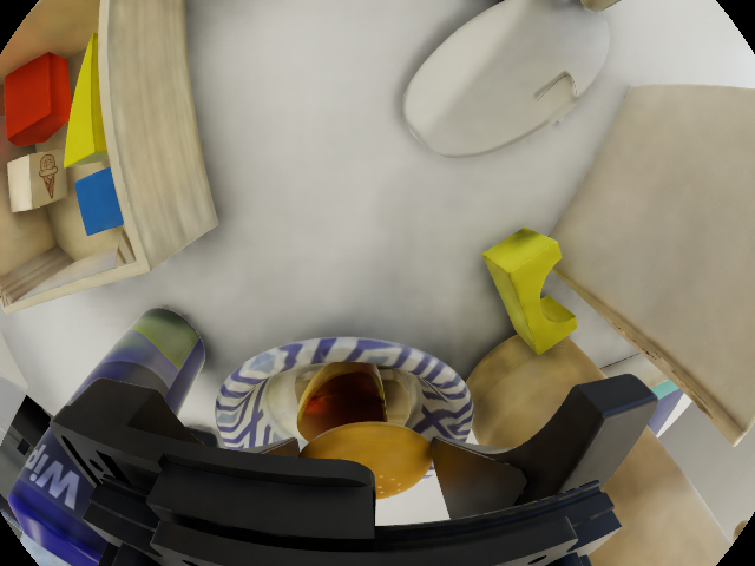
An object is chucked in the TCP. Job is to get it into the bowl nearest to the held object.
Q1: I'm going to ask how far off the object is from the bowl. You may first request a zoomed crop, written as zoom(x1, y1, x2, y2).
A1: zoom(150, 166, 550, 566)
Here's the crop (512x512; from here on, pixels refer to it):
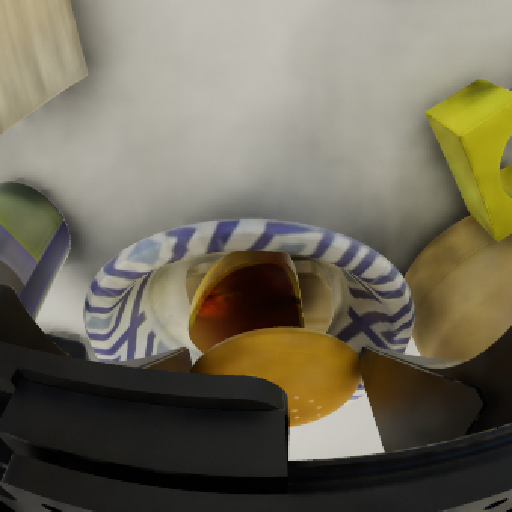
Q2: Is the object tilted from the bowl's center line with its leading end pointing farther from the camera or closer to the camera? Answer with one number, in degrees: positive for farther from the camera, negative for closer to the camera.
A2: -1
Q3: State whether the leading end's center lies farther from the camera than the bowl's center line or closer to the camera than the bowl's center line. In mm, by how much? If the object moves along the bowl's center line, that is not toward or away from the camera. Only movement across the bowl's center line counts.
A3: closer, 0.9 mm
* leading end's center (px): (274,372)
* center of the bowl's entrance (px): (250,360)
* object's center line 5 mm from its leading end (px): (275,381)
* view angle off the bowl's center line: 56 deg
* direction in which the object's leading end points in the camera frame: [-0.11, -0.43, 0.90]
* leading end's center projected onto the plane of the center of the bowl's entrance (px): (272,357)
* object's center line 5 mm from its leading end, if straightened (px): (274,381)
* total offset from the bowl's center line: 10.0 mm
